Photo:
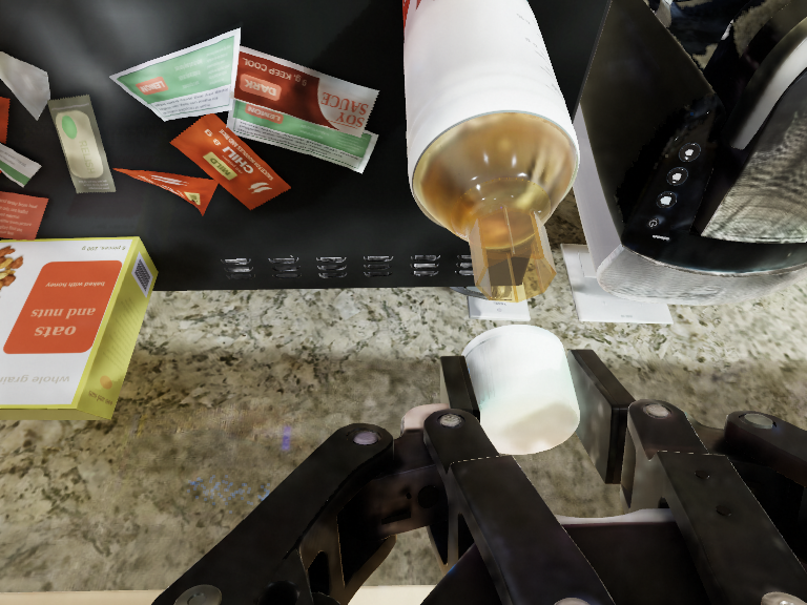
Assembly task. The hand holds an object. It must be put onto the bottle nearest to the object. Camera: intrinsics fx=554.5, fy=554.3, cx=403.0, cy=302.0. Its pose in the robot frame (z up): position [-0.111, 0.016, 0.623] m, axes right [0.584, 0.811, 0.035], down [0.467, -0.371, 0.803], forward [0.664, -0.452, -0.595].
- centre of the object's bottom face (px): [511, 359]
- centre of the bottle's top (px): [515, 279]
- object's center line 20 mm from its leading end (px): [519, 413]
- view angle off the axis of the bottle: 53°
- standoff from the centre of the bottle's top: 28.4 mm
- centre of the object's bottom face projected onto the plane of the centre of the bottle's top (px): [498, 286]
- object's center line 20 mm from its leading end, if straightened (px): [522, 419]
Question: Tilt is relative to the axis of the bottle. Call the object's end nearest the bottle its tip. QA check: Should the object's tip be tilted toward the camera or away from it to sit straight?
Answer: The tip should be tilted 11° toward the camera.
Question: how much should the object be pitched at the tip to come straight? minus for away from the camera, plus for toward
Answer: +11°
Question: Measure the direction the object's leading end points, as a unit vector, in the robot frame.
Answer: [0.18, -0.05, -0.98]
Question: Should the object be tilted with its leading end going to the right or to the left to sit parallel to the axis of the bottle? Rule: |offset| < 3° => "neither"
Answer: neither
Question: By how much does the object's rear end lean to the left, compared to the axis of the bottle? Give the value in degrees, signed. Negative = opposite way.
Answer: +1
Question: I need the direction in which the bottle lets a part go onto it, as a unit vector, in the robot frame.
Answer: [0.00, 0.00, -1.00]
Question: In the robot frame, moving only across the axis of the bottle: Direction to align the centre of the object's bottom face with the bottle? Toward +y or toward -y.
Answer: +y
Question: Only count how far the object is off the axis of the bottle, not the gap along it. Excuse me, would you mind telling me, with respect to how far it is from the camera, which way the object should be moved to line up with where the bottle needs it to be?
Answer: Nearer the camera
